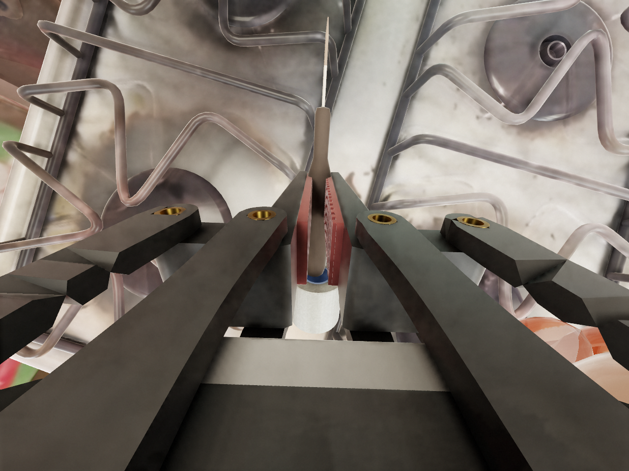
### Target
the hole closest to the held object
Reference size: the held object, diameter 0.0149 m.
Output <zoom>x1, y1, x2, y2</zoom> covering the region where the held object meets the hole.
<zoom>260, 190, 380, 310</zoom>
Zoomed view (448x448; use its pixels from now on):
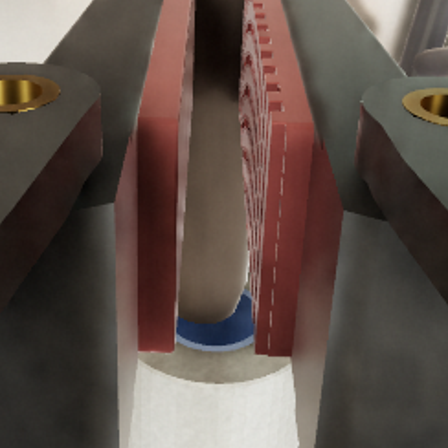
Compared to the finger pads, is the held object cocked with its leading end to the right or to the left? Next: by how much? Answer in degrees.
left, 1°
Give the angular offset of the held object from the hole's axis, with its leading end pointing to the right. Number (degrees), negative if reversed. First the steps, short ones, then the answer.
Leading end at (202, 306)
50 mm back along its center line: (217, 41)
If it were straight, that would be at (216, 39)
The difference has a component of 0.9 px to the right
At about 6.73 px/mm, that's 0.9 / 6.73 = 0.1 mm
Its back end leans asin(0.1 / 50) = 0° that way
So: 0
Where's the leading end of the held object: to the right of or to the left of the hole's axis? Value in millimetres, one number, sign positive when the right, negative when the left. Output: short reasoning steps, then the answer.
Leading end at (202, 306), hole at (213, 314)
Gap along the axis ≈ 0.3 mm
Pushed straight in, it lands at (202, 307)
Its miss has a component of 11.1 px to the left
Scale that way ≈ 5.64 px/mm
Offset = 11.1 / 5.64 = 2.0 mm
So: -2.0
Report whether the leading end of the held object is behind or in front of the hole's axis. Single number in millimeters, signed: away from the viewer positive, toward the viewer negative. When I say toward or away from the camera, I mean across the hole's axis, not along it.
1.7
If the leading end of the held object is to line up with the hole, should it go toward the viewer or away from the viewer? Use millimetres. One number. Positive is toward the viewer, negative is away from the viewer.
1.7
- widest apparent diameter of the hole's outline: 95 px
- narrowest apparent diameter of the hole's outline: 60 px
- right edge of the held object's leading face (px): (237, 308)
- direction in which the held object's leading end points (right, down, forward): [-0.04, 0.87, 0.49]
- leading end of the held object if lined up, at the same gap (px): (213, 313)
